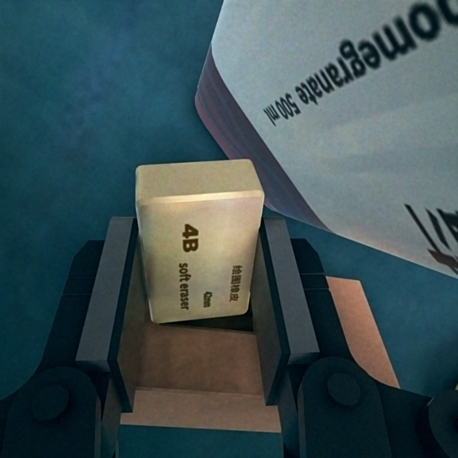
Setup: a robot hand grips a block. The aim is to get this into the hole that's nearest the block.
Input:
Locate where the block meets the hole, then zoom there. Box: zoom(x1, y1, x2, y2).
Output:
zoom(50, 140, 330, 420)
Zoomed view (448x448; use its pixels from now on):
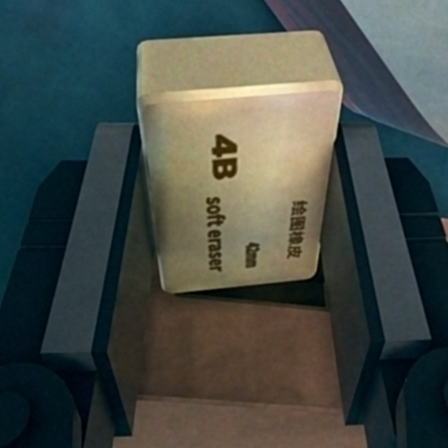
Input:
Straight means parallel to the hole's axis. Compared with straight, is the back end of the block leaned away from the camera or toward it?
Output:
Toward the camera
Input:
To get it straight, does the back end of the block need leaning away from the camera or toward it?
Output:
Away from the camera
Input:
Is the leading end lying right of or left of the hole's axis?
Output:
left
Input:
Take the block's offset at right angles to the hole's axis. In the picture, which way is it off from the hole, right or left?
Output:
left
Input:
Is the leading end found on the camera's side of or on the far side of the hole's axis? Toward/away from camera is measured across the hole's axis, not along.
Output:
camera's side
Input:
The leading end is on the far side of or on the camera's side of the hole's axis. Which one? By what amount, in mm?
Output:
5.7 mm to the camera's side
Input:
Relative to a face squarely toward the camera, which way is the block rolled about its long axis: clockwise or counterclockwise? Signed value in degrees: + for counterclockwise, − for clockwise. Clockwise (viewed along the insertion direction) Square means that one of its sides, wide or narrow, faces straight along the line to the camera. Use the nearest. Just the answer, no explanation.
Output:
5.6
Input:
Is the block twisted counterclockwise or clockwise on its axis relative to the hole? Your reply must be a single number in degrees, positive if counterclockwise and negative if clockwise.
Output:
7.9
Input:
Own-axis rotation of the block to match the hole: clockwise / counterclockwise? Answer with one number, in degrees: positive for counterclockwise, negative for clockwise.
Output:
-7.9
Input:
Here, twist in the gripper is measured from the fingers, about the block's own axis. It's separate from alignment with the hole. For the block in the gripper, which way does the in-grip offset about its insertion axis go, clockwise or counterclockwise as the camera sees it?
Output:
counterclockwise
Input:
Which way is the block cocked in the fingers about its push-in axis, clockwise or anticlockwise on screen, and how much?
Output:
anticlockwise, 6.0°
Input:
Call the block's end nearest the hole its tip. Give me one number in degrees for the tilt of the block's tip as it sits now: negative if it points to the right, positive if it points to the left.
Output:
-10.0°
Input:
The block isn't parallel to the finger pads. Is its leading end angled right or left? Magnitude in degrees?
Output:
0.8° right
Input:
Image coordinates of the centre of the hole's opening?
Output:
[269, 260]
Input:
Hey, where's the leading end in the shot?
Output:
[237, 259]
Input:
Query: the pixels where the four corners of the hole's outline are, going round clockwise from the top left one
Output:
[188, 214], [345, 233], [356, 310], [180, 292]
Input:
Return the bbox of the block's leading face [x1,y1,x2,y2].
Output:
[162, 224, 316, 299]
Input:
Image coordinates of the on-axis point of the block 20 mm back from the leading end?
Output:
[236, 184]
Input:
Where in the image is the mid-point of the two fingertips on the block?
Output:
[238, 196]
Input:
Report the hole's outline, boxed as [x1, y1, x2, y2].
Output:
[180, 214, 356, 310]
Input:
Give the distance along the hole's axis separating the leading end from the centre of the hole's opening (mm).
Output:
4.4
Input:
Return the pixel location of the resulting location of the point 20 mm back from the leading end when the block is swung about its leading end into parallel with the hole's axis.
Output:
[259, 183]
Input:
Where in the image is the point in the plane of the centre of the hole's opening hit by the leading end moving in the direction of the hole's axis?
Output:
[233, 274]
